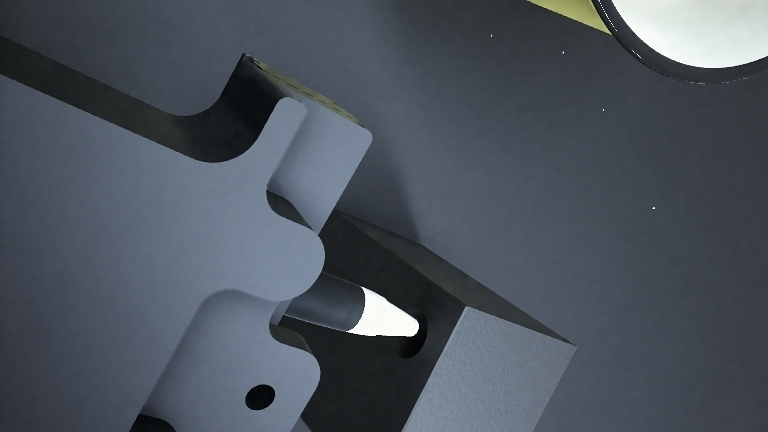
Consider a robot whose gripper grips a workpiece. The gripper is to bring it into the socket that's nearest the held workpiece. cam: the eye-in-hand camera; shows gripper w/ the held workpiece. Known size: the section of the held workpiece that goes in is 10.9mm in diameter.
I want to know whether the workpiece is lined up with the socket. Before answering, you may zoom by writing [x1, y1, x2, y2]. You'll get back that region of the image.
[300, 192, 540, 432]
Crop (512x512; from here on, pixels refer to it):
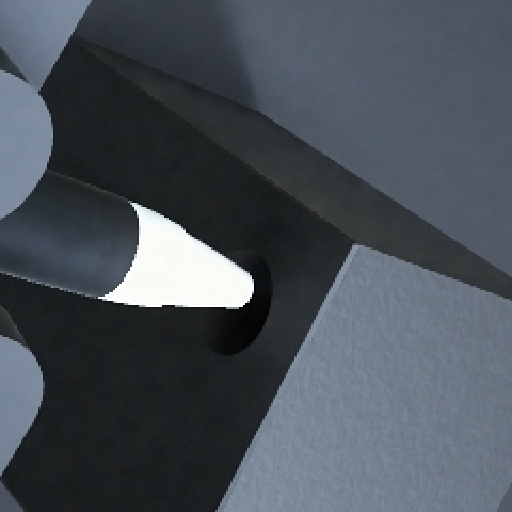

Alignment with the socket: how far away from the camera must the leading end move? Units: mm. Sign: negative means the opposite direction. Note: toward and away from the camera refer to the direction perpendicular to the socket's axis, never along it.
4.1
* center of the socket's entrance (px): (234, 302)
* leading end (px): (242, 290)
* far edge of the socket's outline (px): (201, 291)
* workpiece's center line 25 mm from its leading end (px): (54, 230)
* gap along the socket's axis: 2.9 mm
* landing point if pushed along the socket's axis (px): (262, 296)
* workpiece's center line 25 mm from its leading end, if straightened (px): (58, 230)
